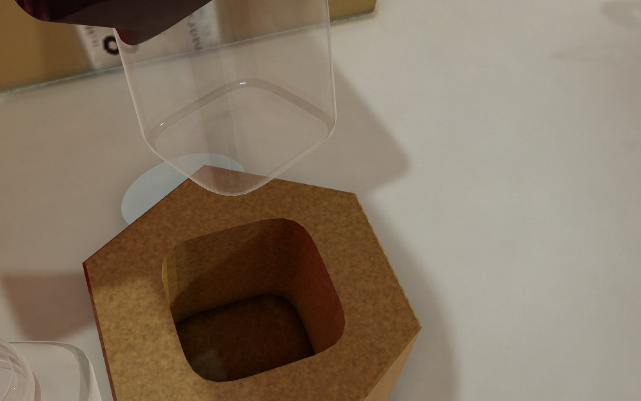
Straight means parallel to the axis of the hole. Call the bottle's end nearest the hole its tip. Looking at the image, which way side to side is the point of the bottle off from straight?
Right
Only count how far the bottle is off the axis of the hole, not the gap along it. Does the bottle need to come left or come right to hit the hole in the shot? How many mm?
Right, 4 mm
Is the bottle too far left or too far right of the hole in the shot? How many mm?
Left, 4 mm
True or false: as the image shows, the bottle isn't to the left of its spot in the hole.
False
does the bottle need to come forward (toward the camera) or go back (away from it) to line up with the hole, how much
forward, 21 mm
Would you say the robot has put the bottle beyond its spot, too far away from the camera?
Yes
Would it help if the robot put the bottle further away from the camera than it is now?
No
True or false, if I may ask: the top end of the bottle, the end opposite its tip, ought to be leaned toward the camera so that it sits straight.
True
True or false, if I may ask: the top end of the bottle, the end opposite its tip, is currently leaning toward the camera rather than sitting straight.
False
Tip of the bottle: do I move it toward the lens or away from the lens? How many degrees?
Away from the lens, 11°
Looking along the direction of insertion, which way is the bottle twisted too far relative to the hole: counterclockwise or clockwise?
counterclockwise
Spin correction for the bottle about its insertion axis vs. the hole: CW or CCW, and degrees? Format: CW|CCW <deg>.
CW 23
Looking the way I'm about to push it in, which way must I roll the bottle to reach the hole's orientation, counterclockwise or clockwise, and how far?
Clockwise, 23°.
